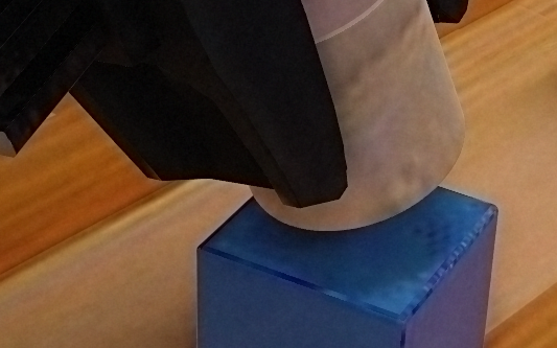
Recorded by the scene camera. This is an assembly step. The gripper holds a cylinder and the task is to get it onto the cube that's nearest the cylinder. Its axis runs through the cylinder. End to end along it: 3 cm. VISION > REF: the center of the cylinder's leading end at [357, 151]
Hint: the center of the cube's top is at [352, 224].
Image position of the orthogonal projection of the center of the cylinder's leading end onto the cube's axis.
[355, 160]
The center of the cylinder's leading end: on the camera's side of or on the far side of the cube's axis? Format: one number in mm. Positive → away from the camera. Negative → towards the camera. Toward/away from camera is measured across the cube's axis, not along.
+2.0
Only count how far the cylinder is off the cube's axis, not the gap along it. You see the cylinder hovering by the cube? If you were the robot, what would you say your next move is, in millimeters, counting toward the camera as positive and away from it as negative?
+2.0 mm
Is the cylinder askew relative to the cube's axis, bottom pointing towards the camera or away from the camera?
Away
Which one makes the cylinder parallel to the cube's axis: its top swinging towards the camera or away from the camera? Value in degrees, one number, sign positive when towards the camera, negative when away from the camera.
-9.9
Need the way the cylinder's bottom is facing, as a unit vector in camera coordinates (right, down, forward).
[0.18, 0.72, 0.67]
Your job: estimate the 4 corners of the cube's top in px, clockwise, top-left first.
[191, 246], [307, 139], [503, 203], [404, 321]
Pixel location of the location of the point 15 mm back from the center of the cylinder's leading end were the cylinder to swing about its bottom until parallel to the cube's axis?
[362, 52]
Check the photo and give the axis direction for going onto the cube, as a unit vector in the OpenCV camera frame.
[-0.11, 0.84, 0.53]
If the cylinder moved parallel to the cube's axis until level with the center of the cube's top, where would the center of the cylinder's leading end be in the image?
[355, 215]
